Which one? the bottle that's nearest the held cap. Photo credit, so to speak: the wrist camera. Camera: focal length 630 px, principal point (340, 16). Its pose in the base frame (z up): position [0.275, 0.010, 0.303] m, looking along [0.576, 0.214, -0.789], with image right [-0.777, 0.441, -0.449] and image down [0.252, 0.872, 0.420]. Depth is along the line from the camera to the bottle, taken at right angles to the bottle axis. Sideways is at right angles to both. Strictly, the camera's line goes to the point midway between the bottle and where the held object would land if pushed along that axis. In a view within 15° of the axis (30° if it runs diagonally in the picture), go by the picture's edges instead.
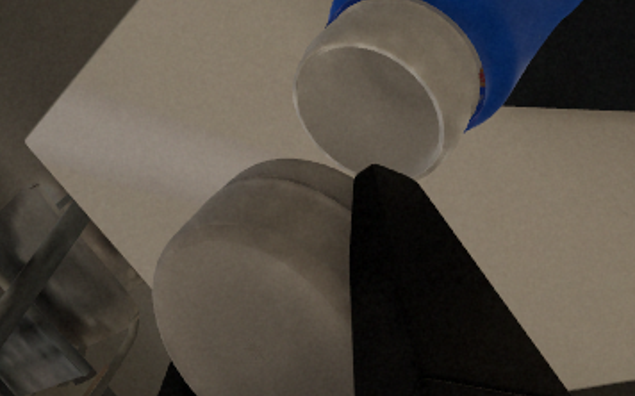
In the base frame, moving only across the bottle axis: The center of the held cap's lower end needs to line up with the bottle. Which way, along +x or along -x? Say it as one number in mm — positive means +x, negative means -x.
-6
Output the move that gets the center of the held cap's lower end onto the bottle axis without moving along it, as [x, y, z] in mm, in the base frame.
[-6.2, -14.4, 0.0]
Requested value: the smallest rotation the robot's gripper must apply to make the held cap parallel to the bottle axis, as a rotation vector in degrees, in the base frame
[-7, 6, 0]
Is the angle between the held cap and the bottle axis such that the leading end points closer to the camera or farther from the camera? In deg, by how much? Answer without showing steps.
farther, 9°
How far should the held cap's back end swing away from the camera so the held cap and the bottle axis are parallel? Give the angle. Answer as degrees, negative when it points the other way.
+9
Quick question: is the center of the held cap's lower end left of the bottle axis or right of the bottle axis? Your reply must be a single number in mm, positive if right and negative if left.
+8
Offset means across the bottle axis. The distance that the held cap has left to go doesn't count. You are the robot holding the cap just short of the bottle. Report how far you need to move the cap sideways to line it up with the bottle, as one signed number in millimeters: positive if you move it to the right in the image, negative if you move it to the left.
-8 mm
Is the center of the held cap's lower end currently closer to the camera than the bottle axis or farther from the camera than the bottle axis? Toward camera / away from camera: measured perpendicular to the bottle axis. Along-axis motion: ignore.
farther
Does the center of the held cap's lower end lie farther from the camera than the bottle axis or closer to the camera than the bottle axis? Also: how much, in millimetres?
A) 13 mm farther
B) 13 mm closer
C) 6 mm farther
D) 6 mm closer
A
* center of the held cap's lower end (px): (318, 262)
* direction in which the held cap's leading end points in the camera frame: [0.42, -0.28, 0.86]
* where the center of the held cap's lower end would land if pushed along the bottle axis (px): (372, 179)
